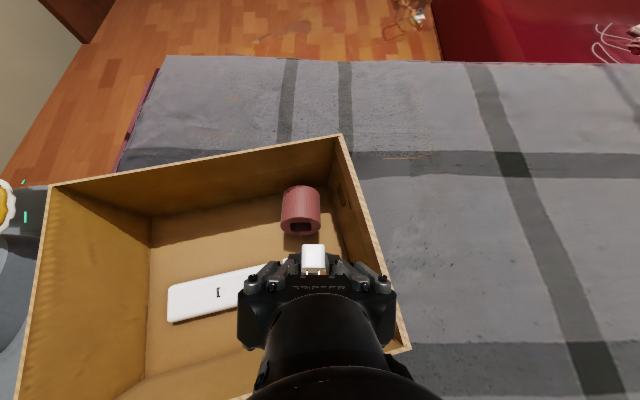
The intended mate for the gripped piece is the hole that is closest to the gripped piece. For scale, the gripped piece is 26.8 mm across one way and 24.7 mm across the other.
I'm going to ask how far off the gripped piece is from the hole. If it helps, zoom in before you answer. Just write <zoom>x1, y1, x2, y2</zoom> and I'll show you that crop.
<zoom>270, 200, 370, 300</zoom>
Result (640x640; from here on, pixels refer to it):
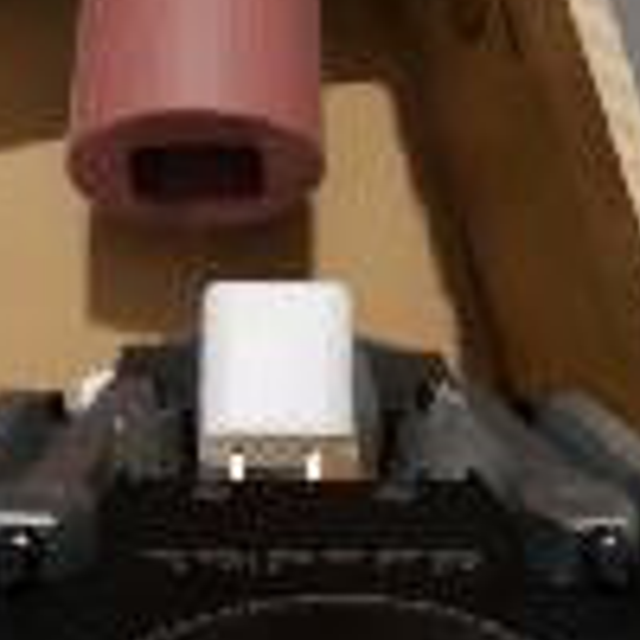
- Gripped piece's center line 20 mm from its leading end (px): (274, 408)
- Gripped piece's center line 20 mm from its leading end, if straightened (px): (277, 407)
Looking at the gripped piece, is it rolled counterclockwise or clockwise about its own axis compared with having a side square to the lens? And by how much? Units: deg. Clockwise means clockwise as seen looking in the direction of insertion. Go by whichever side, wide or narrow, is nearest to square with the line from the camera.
3° clockwise
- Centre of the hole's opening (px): (197, 174)
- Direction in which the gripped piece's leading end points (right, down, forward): [-0.01, -0.84, 0.55]
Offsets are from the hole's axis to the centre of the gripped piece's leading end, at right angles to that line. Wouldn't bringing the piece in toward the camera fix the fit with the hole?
No
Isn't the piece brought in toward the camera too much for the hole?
Yes
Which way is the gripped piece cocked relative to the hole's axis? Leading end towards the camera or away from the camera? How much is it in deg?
2° towards
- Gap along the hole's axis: 3.2 cm
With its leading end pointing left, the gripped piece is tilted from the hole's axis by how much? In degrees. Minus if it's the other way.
-1
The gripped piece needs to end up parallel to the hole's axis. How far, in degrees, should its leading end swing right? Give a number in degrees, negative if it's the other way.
-1
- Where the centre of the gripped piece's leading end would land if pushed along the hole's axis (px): (272, 148)
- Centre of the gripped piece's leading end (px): (275, 300)
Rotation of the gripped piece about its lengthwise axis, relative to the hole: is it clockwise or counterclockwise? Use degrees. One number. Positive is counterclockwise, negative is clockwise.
-4
